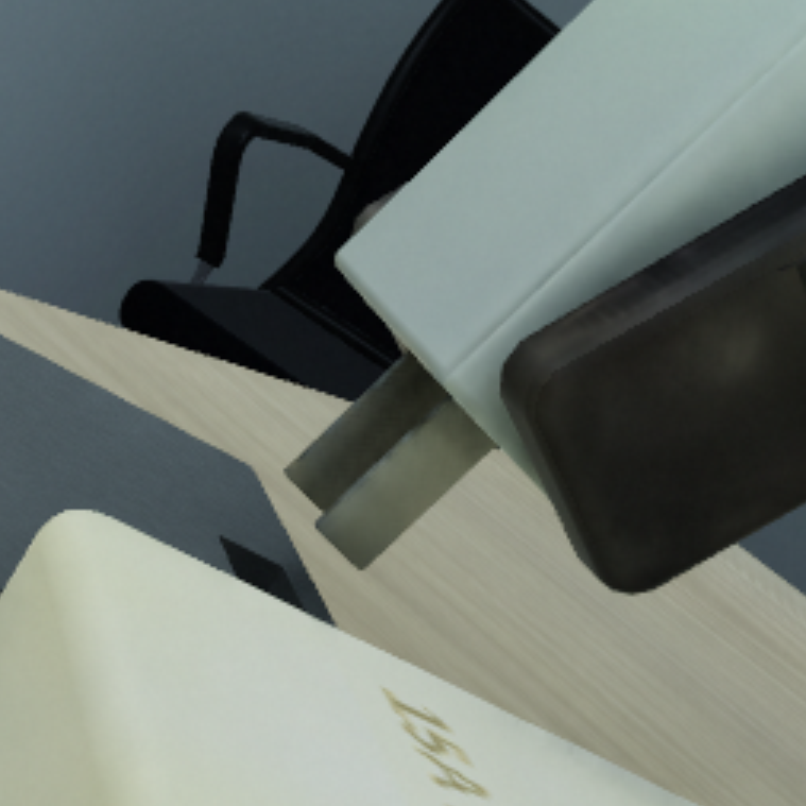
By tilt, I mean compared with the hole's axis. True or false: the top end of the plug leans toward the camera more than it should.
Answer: False
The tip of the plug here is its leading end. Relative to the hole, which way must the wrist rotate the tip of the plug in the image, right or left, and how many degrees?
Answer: Right, 13 degrees
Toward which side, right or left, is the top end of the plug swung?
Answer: right
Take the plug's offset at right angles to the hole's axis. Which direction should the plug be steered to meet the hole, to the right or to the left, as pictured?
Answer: It should be steered to the left.
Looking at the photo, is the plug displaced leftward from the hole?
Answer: No
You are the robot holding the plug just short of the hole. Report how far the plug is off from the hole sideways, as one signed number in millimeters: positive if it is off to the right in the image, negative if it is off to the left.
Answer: +0.9 mm
